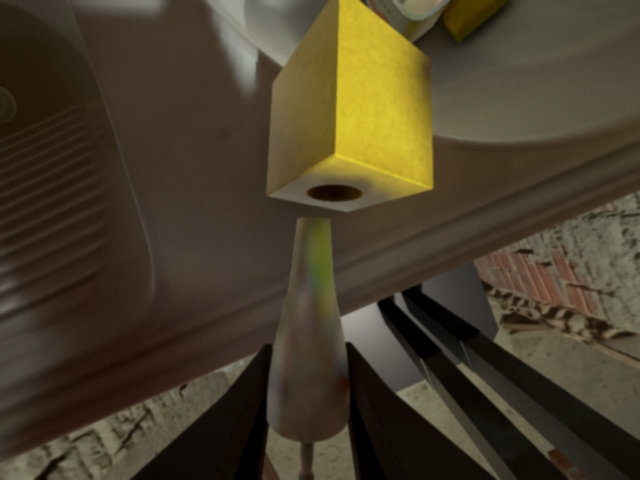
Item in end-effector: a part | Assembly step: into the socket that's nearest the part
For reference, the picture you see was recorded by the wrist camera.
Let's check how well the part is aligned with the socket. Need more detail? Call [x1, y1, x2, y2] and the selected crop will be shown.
[140, 80, 490, 430]
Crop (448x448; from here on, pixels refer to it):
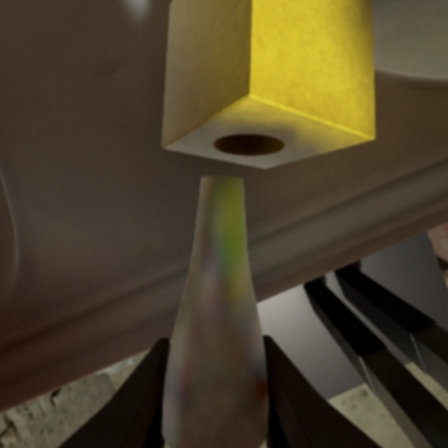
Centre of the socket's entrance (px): [248, 146]
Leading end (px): [222, 178]
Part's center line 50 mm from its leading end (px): [217, 354]
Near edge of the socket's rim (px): [250, 134]
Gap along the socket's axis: 9.6 mm
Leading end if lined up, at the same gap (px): [247, 178]
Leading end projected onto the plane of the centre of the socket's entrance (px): [223, 145]
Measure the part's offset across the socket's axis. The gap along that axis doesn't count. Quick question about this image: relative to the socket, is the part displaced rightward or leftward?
It's displaced leftward.
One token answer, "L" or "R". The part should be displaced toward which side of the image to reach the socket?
R
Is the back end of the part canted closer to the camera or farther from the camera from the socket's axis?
Farther
